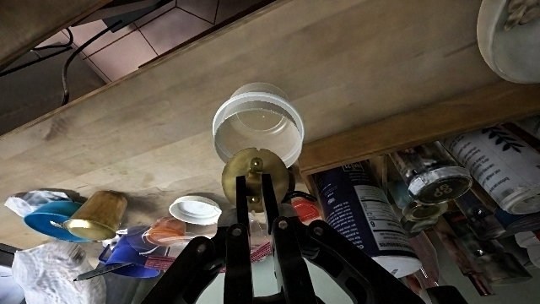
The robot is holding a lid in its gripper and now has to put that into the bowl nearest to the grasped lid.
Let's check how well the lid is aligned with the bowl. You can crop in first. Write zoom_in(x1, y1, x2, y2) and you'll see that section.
zoom_in(170, 50, 370, 250)
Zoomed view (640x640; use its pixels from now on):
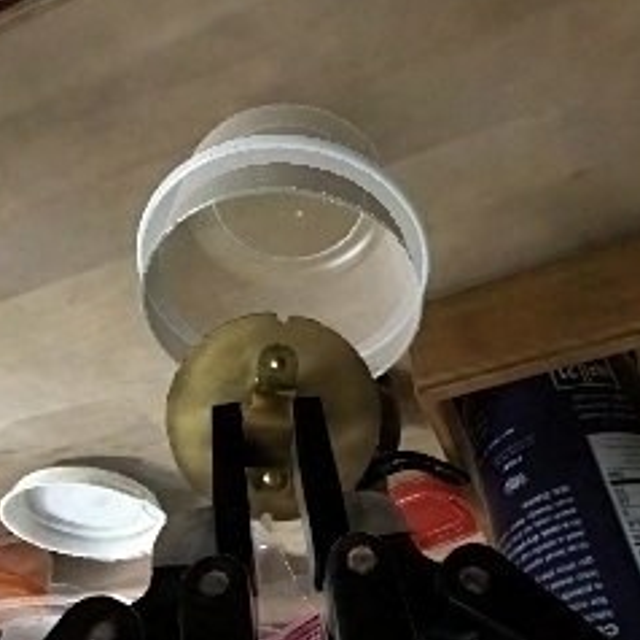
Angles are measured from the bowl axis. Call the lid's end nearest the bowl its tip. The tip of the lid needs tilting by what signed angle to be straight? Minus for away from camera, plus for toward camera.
+37°
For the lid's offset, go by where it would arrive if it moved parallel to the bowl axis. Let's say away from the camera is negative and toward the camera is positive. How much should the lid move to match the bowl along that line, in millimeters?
+10.5 mm
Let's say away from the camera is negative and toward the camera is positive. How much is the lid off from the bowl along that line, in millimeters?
-10.5 mm
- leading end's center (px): (274, 418)
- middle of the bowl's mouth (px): (282, 312)
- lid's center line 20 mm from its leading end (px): (270, 439)
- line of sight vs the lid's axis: 15 degrees
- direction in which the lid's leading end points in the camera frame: [-0.04, -0.11, 0.99]
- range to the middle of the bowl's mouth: 18.8 cm
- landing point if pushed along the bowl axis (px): (279, 337)
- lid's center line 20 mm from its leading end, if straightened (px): (270, 480)
